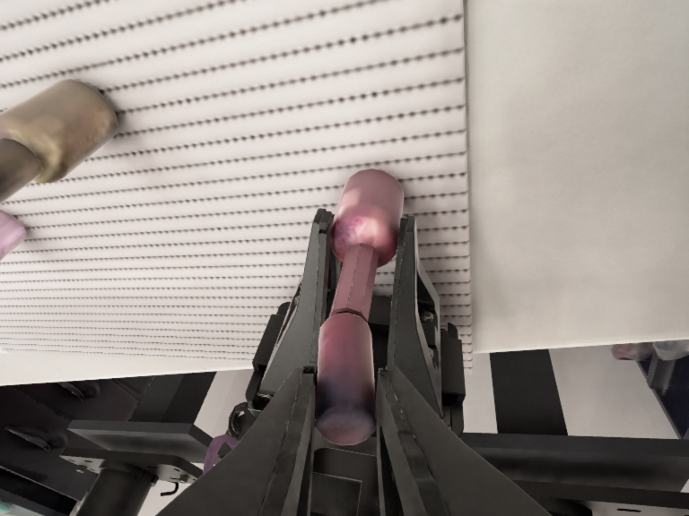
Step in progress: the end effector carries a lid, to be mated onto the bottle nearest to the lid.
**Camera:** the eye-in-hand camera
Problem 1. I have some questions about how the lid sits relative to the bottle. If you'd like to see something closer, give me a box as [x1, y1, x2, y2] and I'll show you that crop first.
[180, 266, 430, 516]
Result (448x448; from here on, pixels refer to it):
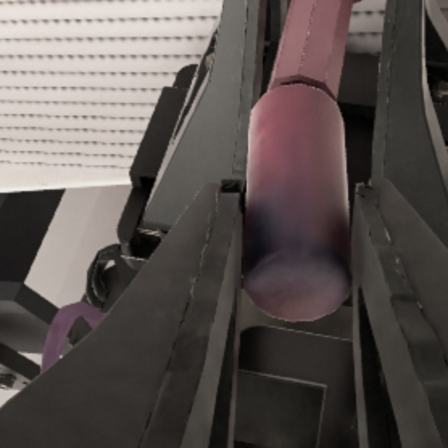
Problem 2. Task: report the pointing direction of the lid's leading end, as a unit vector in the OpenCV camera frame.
[0.00, -0.47, 0.88]
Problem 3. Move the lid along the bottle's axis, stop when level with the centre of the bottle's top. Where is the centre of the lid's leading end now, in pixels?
(301, 95)
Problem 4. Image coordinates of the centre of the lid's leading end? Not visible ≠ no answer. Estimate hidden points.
(296, 120)
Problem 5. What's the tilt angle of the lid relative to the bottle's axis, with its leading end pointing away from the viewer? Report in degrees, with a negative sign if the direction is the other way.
19
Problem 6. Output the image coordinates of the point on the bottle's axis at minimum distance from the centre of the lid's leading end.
(296, 121)
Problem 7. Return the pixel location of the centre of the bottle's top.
(301, 96)
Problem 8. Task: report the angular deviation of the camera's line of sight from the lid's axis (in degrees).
39
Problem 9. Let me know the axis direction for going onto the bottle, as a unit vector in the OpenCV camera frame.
[0.17, -0.70, 0.69]
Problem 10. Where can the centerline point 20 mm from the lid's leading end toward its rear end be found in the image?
(296, 208)
